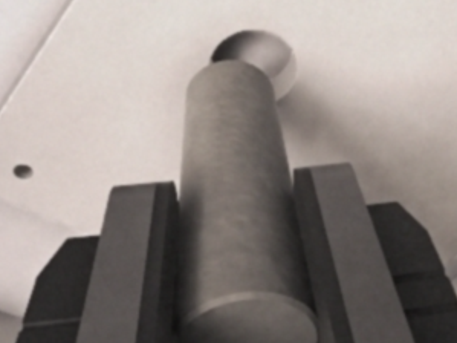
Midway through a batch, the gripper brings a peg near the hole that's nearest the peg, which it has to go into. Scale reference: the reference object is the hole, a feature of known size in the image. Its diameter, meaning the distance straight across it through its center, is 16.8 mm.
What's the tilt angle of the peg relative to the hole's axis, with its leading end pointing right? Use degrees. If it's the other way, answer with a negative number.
-1
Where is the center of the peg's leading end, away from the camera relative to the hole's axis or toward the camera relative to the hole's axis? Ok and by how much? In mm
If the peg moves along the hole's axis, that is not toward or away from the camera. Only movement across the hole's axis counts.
0.5 mm toward
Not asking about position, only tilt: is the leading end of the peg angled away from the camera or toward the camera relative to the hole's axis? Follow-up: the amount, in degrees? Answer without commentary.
1° away
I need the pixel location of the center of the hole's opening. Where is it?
[253, 70]
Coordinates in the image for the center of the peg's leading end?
[230, 98]
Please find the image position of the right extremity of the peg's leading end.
[274, 94]
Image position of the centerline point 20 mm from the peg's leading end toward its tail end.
[235, 169]
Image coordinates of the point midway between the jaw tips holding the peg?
[242, 269]
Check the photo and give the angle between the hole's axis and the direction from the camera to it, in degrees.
30
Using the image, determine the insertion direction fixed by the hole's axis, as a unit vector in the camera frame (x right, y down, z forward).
[-0.13, -0.53, 0.84]
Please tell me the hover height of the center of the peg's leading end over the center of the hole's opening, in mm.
10.1
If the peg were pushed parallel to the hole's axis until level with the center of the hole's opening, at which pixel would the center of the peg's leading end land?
[229, 69]
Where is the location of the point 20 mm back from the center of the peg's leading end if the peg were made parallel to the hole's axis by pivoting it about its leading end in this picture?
[233, 171]
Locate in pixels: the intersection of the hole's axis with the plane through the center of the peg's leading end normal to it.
[256, 98]
